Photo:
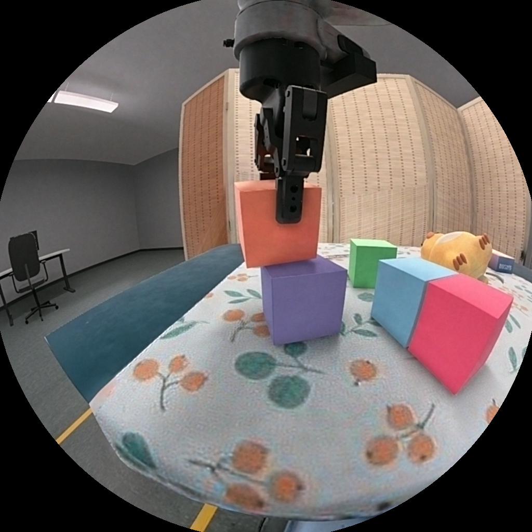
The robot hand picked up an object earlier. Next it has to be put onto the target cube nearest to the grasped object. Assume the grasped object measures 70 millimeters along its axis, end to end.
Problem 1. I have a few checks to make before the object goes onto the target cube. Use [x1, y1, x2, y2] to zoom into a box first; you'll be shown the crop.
[160, 100, 400, 340]
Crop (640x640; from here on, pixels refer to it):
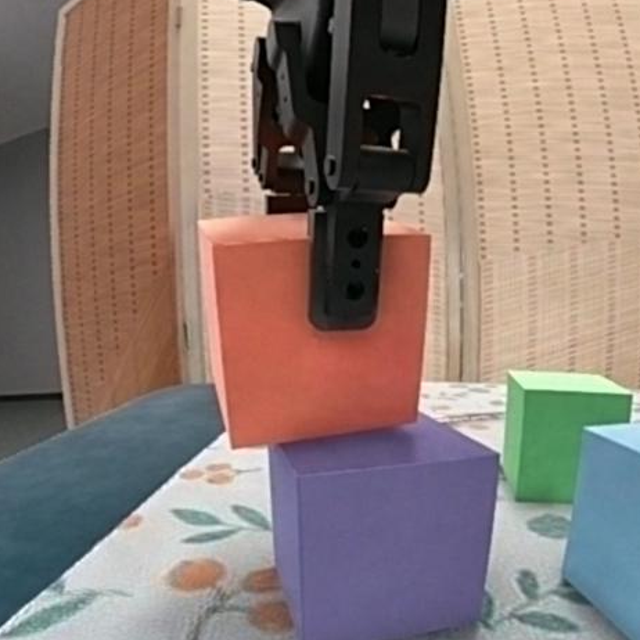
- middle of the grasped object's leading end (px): (304, 394)
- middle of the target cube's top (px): (371, 435)
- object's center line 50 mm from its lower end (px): (301, 275)
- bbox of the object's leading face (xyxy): [212, 354, 417, 451]
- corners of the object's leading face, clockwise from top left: (212, 372), (355, 354), (417, 423), (231, 451)
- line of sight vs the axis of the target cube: 75 deg
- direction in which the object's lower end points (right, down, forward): [0.04, 0.85, 0.53]
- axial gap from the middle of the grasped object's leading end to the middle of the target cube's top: 12.5 mm
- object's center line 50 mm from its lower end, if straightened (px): (299, 272)
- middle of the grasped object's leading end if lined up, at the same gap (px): (371, 402)
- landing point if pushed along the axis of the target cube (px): (305, 423)

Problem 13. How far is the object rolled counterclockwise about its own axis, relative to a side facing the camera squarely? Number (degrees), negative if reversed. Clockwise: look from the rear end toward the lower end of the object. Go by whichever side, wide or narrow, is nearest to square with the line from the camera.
14

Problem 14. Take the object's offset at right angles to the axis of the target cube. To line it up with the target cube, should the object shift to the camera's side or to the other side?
the camera's side

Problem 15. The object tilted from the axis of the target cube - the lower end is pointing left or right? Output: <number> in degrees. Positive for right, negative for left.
-2

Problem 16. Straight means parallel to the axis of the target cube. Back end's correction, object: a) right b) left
b

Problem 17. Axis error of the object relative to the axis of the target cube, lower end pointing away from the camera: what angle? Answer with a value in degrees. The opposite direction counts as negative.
16

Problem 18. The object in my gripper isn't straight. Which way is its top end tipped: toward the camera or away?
Toward the camera.
